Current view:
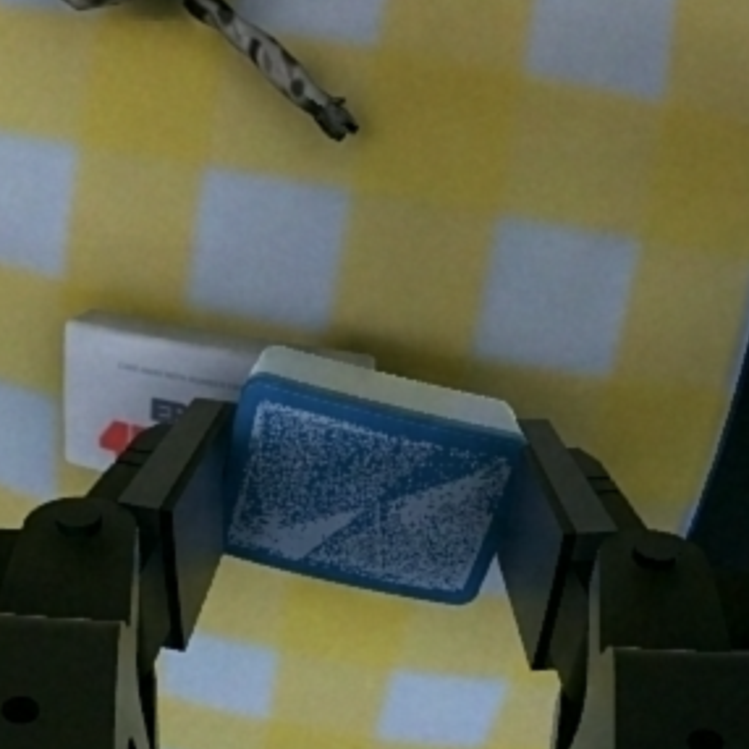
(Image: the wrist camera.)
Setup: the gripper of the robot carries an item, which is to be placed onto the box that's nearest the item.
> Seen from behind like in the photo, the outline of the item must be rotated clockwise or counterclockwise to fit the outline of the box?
counterclockwise
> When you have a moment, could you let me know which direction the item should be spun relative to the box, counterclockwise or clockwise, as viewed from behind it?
Counterclockwise
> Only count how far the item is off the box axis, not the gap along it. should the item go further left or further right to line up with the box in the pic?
further left
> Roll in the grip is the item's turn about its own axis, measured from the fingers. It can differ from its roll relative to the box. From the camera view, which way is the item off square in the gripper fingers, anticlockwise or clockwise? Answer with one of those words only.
clockwise
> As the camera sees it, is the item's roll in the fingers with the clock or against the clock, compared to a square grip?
with the clock
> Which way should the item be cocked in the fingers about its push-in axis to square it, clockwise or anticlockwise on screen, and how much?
anticlockwise, 11°
